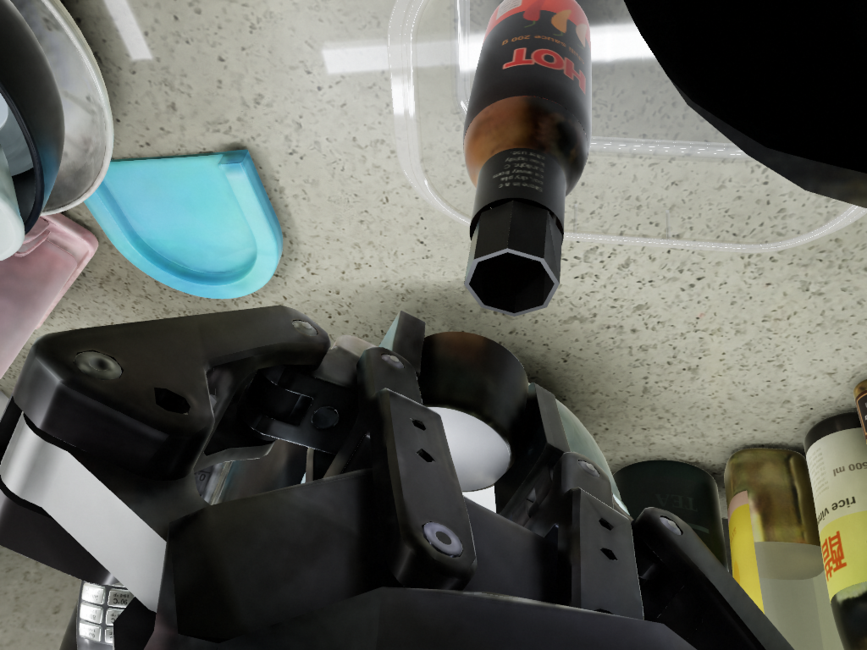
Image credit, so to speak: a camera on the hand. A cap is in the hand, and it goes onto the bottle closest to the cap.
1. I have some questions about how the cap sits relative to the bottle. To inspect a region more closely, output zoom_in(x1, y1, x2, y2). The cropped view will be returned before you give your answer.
zoom_in(370, 230, 710, 570)
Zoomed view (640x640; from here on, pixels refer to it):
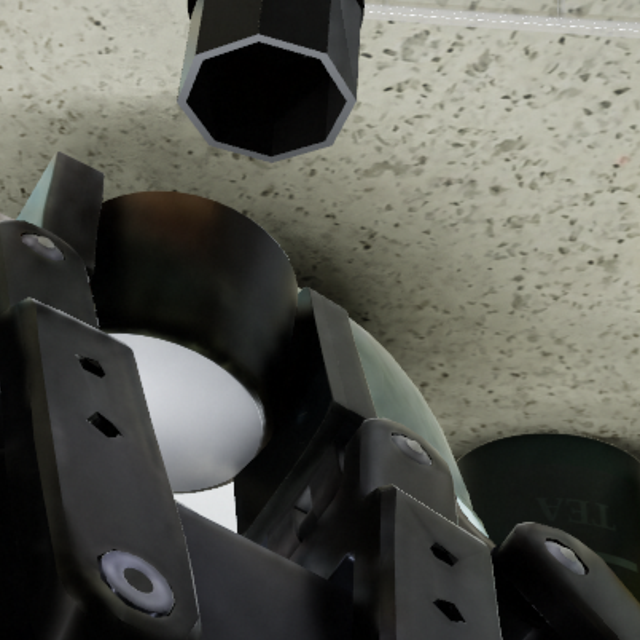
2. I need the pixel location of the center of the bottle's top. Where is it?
(264, 102)
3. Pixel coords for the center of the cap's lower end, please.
(178, 280)
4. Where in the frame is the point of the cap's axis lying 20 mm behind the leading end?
(148, 387)
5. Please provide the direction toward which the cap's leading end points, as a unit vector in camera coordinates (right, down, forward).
[0.23, -0.64, 0.73]
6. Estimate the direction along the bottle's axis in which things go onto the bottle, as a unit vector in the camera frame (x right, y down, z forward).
[0.15, -0.74, 0.65]
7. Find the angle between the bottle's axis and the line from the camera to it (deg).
45.2°
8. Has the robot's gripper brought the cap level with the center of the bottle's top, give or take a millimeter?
no
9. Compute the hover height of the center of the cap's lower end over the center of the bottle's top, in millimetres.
37.3 mm
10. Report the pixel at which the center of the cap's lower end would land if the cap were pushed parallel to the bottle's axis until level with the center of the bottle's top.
(207, 93)
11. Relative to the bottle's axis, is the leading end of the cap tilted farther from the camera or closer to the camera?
farther
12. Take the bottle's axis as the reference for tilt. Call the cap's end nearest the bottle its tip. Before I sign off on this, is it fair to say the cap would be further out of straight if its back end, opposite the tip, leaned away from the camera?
No
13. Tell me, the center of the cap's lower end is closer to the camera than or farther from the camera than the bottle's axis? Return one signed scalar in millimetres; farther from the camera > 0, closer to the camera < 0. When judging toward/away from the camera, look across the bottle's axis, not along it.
-0.3
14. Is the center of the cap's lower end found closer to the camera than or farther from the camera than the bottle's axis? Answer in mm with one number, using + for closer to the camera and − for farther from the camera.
0.3
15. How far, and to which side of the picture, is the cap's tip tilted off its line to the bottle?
4.9° to the right
